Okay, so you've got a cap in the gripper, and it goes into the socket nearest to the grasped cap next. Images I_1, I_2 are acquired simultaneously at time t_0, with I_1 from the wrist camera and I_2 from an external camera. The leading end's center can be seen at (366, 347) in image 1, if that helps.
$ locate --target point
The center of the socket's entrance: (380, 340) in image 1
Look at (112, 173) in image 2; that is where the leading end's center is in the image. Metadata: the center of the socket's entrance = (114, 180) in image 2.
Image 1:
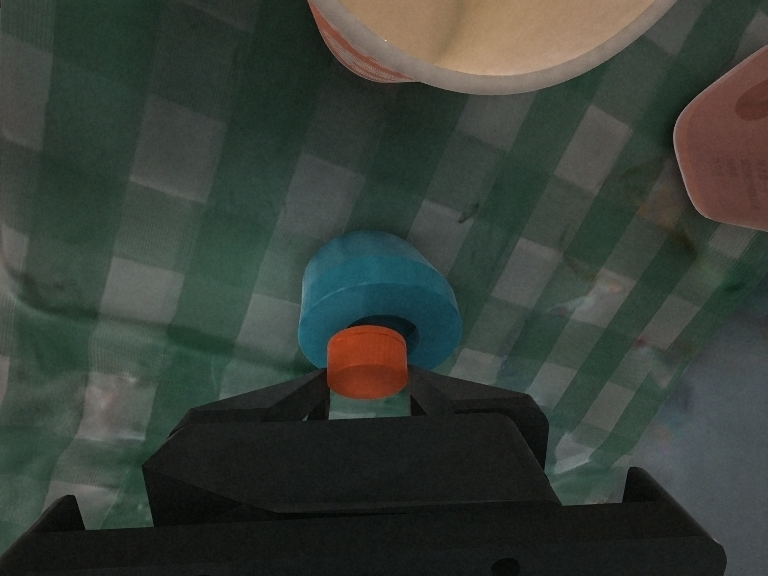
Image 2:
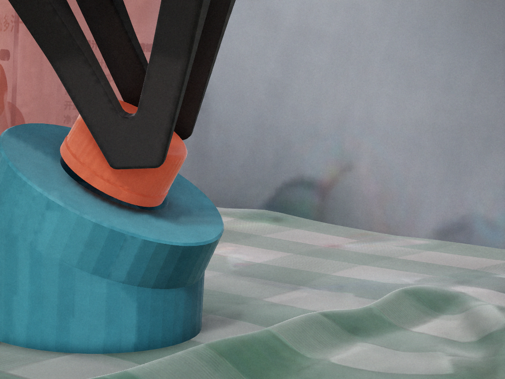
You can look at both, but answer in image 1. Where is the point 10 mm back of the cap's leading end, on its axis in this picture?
(367, 368)
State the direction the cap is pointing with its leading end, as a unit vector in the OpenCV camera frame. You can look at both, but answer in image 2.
[-0.49, 0.82, 0.30]
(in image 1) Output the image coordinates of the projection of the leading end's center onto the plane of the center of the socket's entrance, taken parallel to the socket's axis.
(366, 340)
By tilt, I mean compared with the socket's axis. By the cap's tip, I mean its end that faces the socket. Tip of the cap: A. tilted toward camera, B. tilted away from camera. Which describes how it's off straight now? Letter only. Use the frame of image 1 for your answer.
A
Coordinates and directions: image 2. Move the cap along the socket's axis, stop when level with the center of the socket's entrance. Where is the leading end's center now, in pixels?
(107, 184)
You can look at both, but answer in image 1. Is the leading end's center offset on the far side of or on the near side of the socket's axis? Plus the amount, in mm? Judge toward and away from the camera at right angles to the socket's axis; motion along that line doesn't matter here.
1 mm to the near side
